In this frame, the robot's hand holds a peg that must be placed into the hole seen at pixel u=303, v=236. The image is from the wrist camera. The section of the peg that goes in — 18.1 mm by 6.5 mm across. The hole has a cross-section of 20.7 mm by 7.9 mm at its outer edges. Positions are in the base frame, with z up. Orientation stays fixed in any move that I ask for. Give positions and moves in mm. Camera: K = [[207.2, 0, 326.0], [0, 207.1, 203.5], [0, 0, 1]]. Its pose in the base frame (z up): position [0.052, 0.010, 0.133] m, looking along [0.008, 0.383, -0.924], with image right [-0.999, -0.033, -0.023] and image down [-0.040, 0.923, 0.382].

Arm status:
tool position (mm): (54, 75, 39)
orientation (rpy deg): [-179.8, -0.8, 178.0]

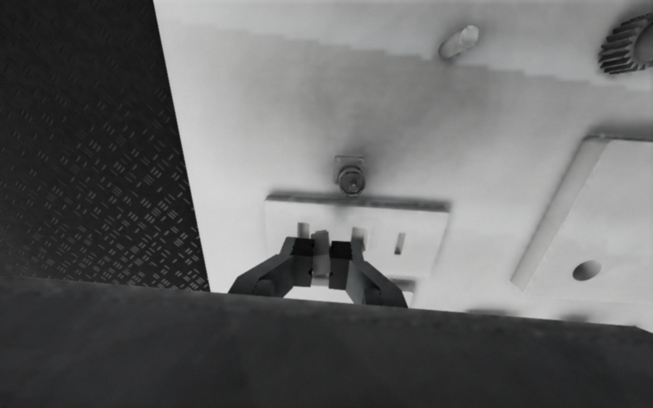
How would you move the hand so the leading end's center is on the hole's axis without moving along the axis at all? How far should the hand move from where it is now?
(14, 4, 0)
